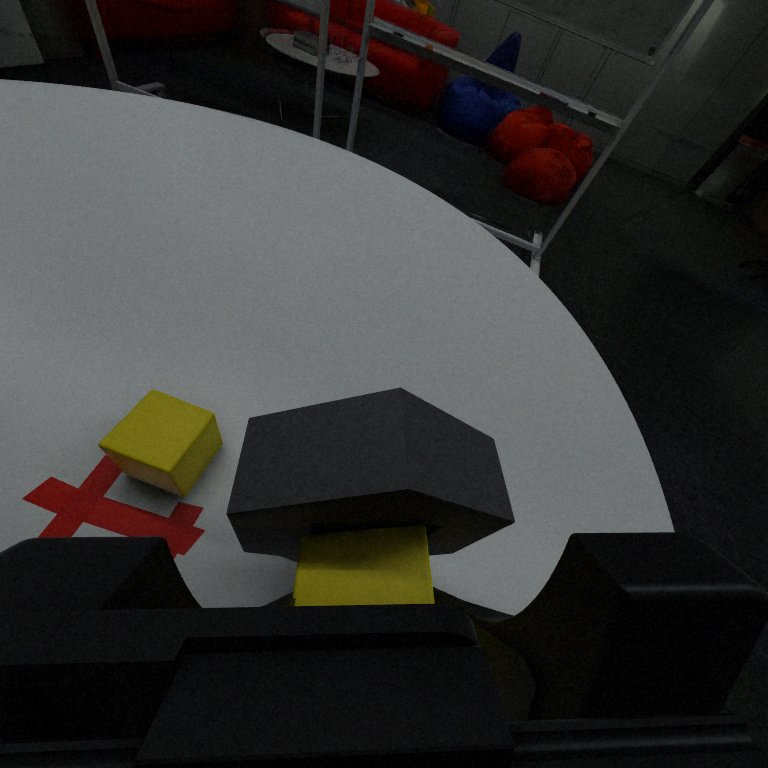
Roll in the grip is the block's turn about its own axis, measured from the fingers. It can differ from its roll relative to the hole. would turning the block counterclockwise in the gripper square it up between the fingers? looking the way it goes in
no

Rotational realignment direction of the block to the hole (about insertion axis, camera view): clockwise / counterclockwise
clockwise

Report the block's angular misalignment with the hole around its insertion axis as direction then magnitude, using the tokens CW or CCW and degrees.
CCW 18

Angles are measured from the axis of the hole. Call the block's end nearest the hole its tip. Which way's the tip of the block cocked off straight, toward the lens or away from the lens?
Away

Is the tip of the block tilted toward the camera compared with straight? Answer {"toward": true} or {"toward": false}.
{"toward": false}

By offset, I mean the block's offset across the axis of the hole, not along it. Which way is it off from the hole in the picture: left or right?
Right
